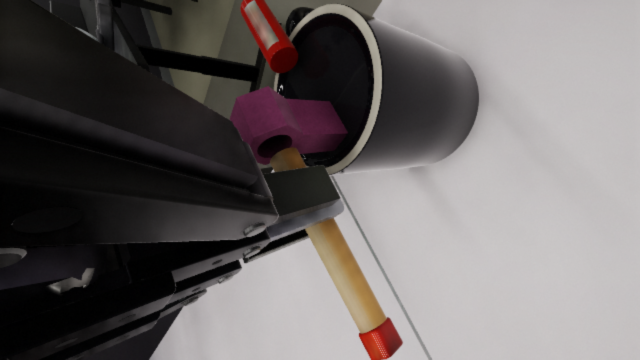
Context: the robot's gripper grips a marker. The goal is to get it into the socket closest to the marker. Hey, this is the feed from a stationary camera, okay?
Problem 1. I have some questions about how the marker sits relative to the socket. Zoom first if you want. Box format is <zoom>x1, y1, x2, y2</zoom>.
<zoom>210, 130, 350, 270</zoom>
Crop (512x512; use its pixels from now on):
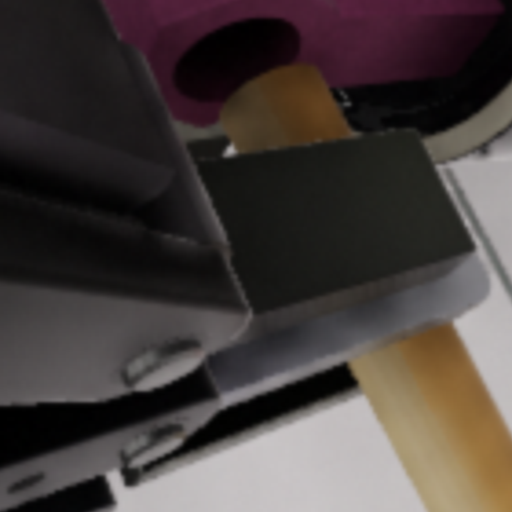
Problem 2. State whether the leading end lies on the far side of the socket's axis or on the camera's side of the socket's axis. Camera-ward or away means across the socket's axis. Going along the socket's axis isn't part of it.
far side
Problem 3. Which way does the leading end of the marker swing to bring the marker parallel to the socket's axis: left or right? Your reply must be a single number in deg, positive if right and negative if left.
3
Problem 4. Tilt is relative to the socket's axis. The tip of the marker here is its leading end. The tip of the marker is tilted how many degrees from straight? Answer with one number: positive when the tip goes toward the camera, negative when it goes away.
+5°
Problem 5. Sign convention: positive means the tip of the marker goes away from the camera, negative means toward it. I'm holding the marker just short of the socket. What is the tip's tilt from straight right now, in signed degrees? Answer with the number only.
-5
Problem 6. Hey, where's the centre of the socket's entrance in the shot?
(238, 61)
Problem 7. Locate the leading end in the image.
(270, 97)
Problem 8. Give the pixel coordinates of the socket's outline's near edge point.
(222, 26)
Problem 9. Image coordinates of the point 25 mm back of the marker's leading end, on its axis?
(367, 280)
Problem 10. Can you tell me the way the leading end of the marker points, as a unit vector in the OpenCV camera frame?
[-0.47, -0.83, 0.29]
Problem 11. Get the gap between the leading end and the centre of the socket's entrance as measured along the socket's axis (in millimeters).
1
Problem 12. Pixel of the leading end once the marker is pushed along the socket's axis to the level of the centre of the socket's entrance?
(267, 90)
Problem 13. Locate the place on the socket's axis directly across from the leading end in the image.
(241, 68)
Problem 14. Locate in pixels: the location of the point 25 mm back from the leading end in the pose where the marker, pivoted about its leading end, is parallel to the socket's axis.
(354, 281)
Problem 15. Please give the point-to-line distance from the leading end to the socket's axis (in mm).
9
